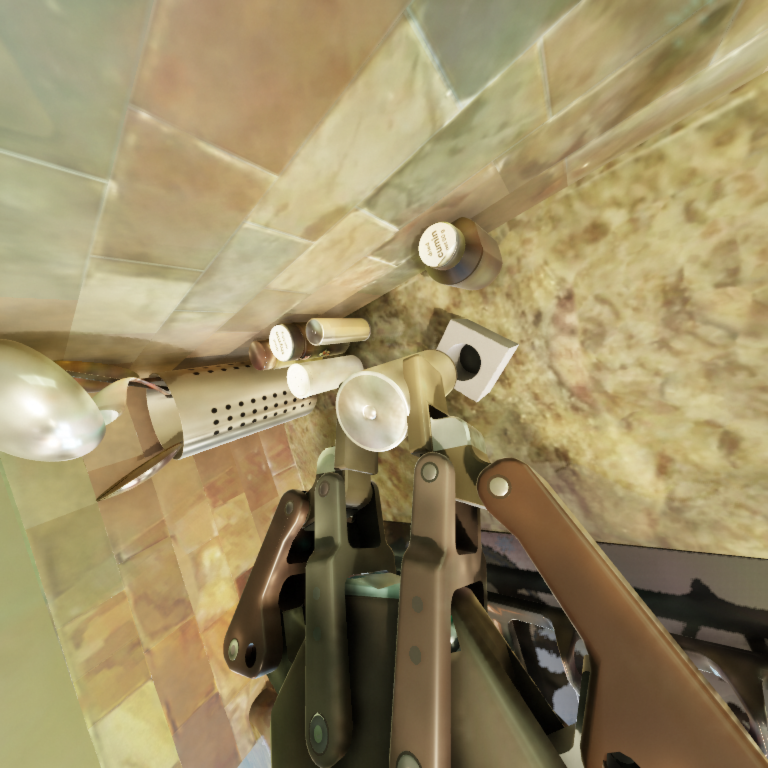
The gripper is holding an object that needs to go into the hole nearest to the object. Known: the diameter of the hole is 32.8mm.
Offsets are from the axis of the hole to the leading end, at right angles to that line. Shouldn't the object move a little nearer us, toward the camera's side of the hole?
No
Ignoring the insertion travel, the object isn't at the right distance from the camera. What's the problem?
It's too close to the camera.
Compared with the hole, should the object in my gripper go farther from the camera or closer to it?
It should go farther from the camera.
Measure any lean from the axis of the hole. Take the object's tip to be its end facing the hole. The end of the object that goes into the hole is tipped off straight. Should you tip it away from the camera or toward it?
toward
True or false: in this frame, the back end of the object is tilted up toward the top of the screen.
False
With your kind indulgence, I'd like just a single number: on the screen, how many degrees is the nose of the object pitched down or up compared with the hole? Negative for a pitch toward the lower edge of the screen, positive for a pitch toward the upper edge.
+3°
